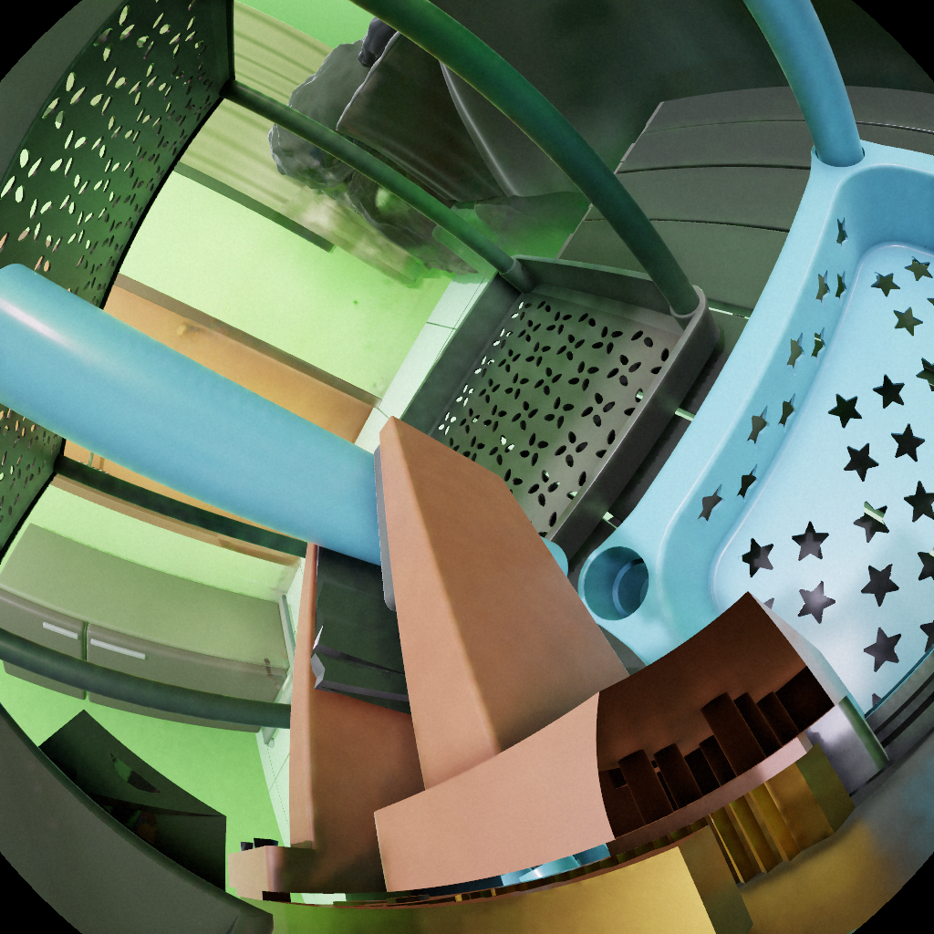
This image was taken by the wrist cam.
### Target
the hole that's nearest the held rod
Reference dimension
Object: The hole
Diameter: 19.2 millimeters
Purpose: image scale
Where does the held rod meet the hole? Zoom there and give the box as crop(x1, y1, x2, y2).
crop(320, 360, 750, 790)
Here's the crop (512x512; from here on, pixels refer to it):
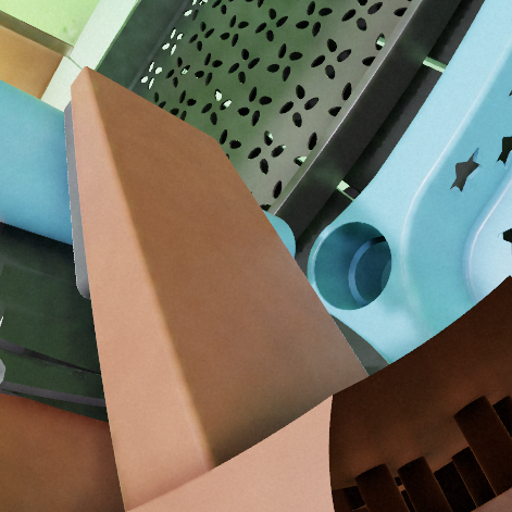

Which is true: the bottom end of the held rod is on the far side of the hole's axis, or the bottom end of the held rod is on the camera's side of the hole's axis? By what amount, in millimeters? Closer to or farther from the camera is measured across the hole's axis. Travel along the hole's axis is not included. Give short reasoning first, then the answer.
Leading end at (265, 255), hole at (350, 265)
Gap along the axis ≈ 11.9 mm
Pushed straight in, it lands at (295, 263)
Its miss has a component of 53.6 px away from the camera
Scale that way ≈ 3.7 px/mm
Offset = 53.6 / 3.7 = 14.5 mm
Answer: 14.5 mm to the far side

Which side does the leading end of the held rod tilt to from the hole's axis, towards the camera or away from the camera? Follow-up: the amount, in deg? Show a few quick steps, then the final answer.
Leading end at (265, 255)
50 mm back along its center line: (62, 178)
If it were straight, that would be at (64, 199)
The difference has a component of 9.1 px away from the camera
At about 2.94 px/mm, that's 9.1 / 2.94 = 3.1 mm
Its tail end leans asin(3.1 / 50) = 4° that way, so its leading end points towards the camera
Answer: 4° towards
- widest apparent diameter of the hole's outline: 89 px
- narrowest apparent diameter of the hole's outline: 76 px
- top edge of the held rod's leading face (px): (277, 217)
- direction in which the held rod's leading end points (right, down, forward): [0.75, 0.39, 0.54]
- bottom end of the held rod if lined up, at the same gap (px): (323, 258)
